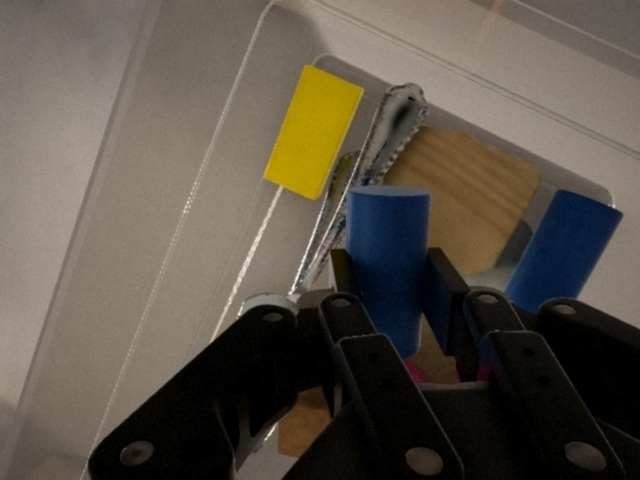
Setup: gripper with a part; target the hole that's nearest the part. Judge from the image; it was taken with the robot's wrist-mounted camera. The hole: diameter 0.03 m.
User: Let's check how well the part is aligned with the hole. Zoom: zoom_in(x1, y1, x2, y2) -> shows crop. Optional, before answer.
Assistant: zoom_in(250, 190, 540, 480)
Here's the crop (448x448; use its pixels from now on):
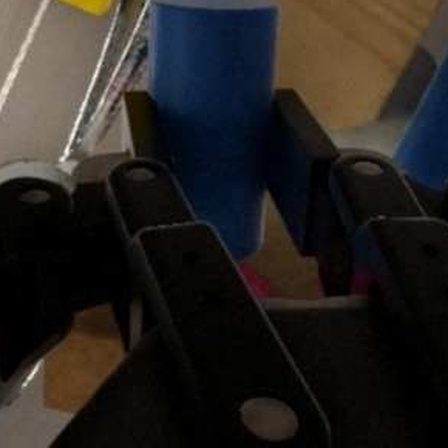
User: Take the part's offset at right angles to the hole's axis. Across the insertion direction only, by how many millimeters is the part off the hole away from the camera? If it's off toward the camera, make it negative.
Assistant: +2.0 mm
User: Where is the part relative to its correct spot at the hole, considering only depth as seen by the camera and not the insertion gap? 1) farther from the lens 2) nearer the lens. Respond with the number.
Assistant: 1
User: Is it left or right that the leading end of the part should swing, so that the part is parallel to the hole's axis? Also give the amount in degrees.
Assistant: 0 degrees
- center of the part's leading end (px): [201, 238]
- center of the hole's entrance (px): [198, 287]
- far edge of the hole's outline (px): [200, 258]
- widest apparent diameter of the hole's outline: 125 px
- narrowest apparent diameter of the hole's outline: 62 px
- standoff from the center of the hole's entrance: 11.9 mm
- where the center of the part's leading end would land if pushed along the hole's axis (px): [199, 283]
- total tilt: 1 degree
